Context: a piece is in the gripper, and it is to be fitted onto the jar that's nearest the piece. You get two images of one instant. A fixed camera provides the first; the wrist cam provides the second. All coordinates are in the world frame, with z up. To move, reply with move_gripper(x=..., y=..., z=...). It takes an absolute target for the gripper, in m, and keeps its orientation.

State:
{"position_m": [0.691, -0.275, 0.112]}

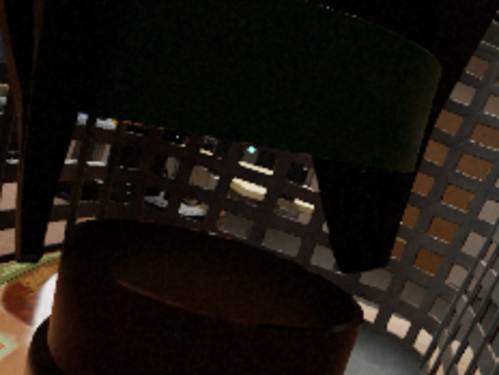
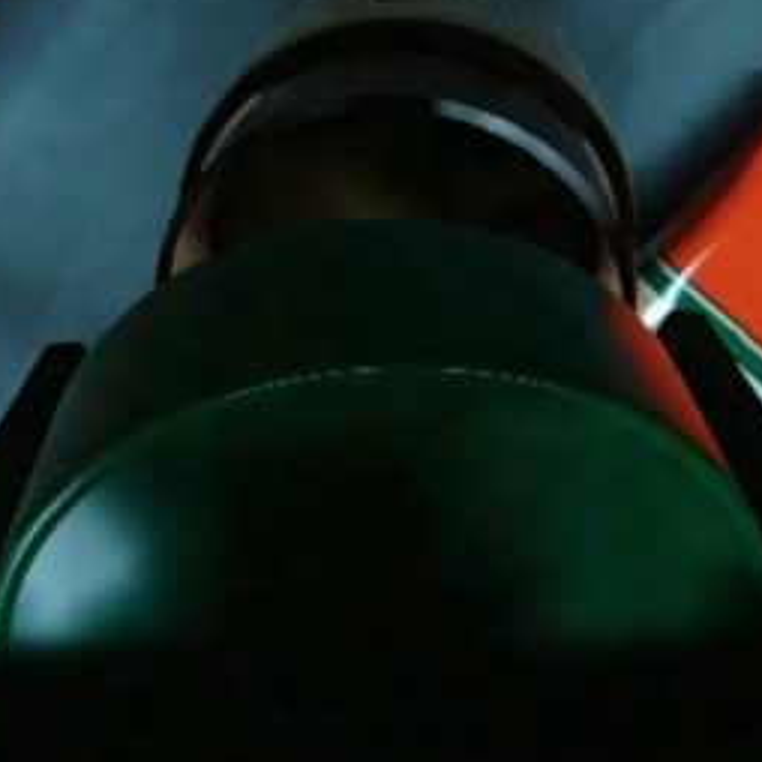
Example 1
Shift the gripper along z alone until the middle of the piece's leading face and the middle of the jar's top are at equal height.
move_gripper(x=0.691, y=-0.275, z=0.088)
